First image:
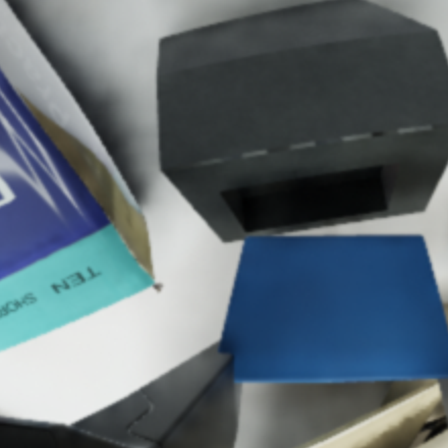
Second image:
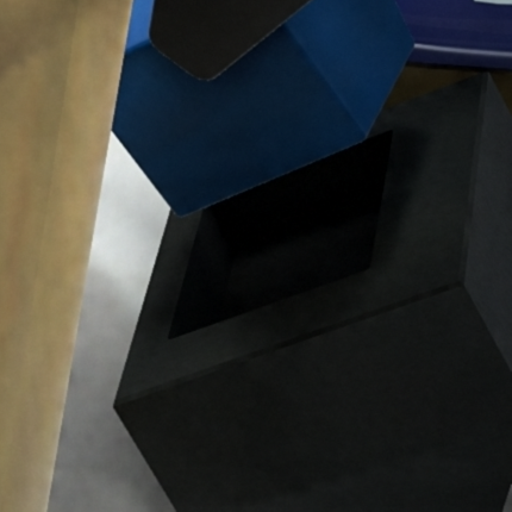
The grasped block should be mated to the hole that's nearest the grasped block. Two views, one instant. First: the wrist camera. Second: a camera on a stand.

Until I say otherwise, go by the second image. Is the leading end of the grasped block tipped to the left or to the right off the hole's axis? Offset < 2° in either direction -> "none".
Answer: none

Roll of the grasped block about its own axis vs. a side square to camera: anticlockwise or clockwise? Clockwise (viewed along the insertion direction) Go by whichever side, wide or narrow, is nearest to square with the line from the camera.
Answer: Clockwise

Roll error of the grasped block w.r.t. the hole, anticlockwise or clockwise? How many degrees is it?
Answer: 4° clockwise

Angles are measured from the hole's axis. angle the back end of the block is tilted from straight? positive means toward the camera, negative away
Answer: -8°

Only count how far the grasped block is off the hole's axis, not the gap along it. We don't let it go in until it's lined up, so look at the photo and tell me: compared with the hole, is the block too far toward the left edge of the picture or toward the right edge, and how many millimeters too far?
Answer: Toward the right edge, 9.8 mm

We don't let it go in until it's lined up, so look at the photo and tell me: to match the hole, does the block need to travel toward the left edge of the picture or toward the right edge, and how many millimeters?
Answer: Toward the left edge, 9.8 mm

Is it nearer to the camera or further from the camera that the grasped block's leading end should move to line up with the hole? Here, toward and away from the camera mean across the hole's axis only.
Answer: Further

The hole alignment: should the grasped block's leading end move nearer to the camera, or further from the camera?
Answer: Further

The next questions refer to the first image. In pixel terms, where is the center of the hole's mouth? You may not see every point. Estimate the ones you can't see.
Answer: x=313, y=201

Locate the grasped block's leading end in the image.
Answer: x=330, y=249

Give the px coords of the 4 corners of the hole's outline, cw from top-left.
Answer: x=219, y=191, x=400, y=162, x=387, y=210, x=245, y=232

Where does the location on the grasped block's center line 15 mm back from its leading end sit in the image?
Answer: x=331, y=315

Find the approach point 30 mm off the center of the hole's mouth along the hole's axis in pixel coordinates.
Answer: x=331, y=316

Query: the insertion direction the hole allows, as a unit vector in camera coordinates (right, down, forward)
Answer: [-0.13, -0.97, 0.22]

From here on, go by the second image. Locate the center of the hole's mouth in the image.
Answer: x=283, y=231

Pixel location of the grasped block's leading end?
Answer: x=299, y=131

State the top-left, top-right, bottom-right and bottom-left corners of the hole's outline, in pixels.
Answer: x=205, y=199, x=393, y=128, x=369, y=268, x=166, y=340

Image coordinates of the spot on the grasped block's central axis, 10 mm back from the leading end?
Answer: x=267, y=76

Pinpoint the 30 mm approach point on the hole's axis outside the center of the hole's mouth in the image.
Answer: x=195, y=77

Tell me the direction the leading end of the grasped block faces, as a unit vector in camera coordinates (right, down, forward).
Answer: [0.50, 0.84, 0.20]

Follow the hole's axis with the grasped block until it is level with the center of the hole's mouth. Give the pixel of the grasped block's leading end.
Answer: x=346, y=215

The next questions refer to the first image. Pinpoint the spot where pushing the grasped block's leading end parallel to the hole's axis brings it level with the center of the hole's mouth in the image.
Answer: x=319, y=184
